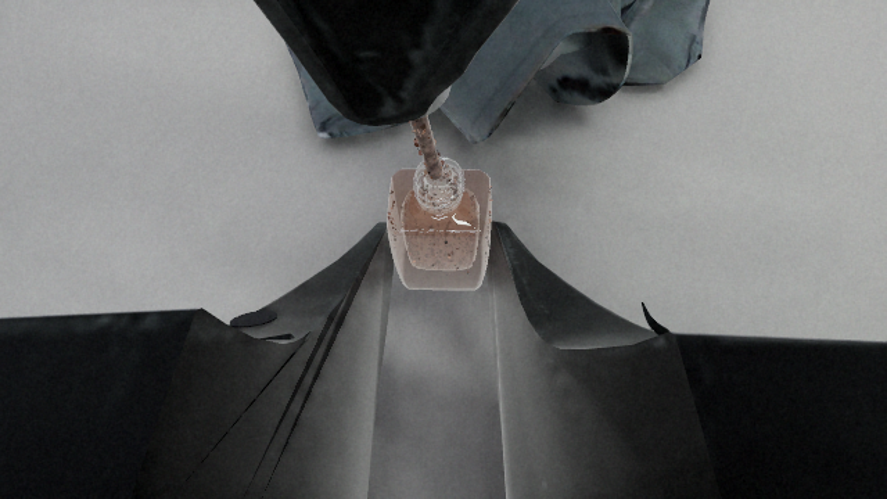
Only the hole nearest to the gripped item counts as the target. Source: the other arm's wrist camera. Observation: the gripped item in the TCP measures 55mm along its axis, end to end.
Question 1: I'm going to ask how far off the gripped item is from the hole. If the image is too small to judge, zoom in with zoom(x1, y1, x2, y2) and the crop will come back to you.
zoom(370, 90, 510, 230)
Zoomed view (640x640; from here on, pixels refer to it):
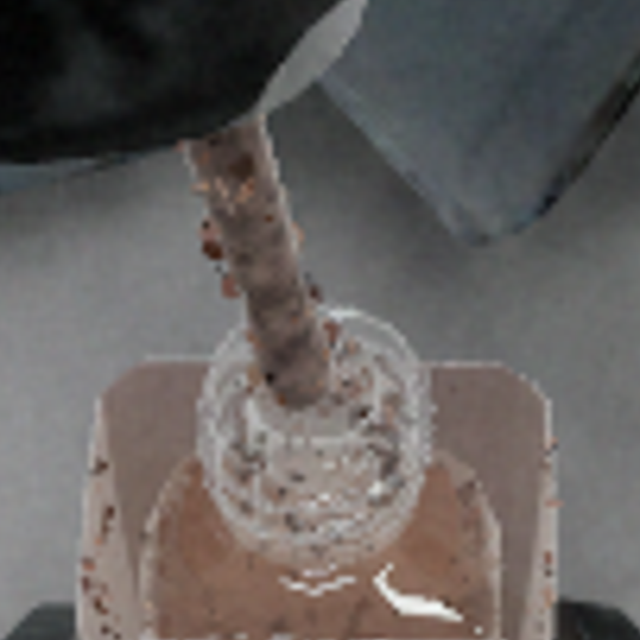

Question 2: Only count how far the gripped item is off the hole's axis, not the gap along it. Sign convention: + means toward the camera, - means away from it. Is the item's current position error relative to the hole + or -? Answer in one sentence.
The error is +.

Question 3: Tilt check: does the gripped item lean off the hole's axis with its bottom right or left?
right

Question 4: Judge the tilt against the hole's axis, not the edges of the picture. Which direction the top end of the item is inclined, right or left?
It is inclined to the left.
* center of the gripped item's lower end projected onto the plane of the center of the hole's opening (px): (298,421)
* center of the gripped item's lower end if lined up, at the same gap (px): (312,348)
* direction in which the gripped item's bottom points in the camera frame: [0.17, 0.45, 0.88]

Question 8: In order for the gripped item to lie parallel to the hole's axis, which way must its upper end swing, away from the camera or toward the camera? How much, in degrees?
toward, 0.4°
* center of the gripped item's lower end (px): (297,387)
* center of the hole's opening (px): (313,382)
